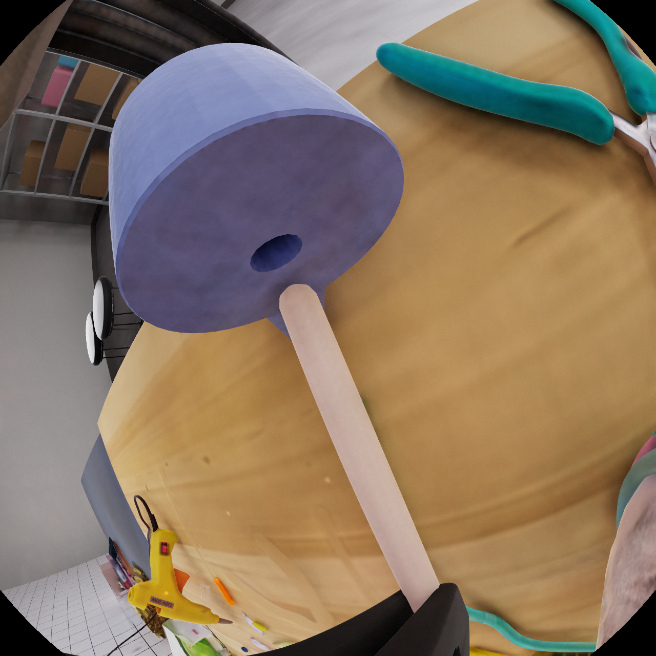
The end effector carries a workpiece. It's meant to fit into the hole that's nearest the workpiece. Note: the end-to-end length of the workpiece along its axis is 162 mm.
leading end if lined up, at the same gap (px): (283, 266)
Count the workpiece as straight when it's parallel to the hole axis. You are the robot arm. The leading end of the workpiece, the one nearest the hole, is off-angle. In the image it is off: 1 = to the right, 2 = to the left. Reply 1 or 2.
1
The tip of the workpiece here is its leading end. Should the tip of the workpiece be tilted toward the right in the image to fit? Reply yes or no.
no
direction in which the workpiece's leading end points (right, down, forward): [-0.39, -0.89, 0.23]
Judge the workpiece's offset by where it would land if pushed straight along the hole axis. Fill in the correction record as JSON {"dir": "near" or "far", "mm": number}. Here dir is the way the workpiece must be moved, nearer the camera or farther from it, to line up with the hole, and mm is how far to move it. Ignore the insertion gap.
{"dir": "near", "mm": 9.2}
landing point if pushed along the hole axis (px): (286, 276)
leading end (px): (292, 287)
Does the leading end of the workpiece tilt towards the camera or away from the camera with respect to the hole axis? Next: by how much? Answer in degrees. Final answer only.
towards, 1°
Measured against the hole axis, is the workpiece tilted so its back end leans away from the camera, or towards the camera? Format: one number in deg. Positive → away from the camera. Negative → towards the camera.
1
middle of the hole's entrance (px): (276, 254)
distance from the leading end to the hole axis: 9.2 mm
